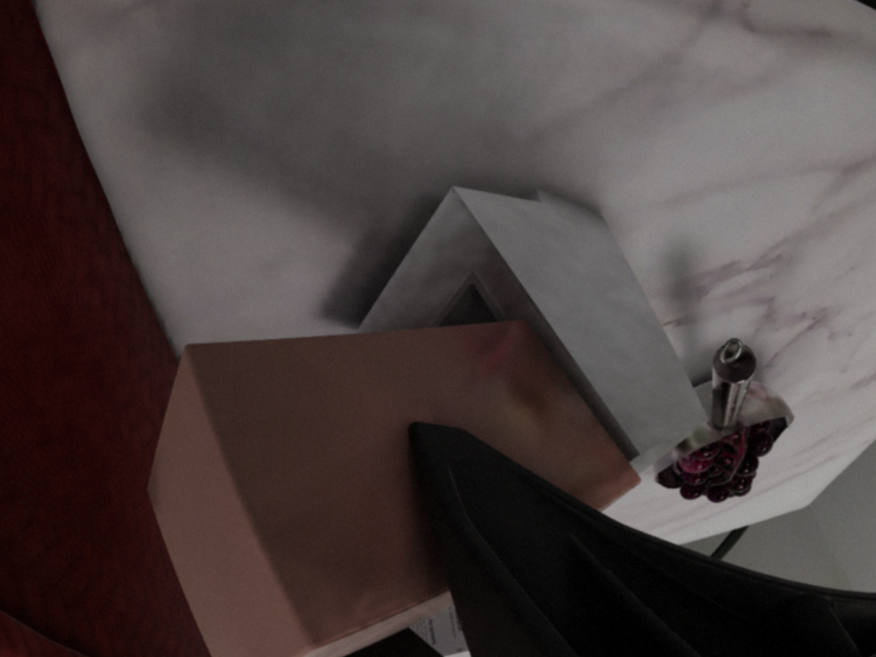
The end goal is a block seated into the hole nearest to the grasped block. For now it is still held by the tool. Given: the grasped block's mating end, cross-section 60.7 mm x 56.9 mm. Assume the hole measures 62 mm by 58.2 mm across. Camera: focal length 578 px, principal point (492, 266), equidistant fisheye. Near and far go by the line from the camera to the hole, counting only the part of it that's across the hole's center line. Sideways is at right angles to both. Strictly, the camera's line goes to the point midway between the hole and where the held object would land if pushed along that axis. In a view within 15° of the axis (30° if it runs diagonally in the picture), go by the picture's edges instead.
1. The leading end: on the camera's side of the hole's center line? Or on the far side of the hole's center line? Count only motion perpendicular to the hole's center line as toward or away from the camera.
camera's side

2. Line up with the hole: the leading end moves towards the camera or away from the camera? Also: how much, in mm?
away, 19.7 mm

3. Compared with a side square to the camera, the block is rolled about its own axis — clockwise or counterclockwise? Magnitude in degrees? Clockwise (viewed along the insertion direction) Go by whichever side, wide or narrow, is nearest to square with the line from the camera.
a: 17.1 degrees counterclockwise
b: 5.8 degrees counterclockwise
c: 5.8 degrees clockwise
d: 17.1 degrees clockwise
a

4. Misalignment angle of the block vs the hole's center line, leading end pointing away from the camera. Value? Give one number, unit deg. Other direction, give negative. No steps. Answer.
1.1

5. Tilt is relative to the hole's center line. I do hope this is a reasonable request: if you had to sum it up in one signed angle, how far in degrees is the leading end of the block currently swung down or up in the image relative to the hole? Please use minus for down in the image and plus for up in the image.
+1.7°

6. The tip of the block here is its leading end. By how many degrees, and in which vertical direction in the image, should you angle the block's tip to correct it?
1.7° down

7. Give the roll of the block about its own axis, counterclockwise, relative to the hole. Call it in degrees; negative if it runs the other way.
0.9

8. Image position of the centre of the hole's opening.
(464, 412)

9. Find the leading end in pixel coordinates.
(519, 455)

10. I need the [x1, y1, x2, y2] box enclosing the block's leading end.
[426, 318, 644, 572]

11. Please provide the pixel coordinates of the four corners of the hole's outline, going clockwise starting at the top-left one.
(472, 282), (571, 435), (458, 527), (386, 392)

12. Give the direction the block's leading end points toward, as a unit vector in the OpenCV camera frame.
[0.66, 0.01, 0.75]

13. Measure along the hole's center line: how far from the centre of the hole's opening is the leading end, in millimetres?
1.0 mm

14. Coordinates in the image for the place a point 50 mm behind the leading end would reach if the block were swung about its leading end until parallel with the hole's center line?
(384, 493)

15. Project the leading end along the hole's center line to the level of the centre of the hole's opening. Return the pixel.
(522, 454)
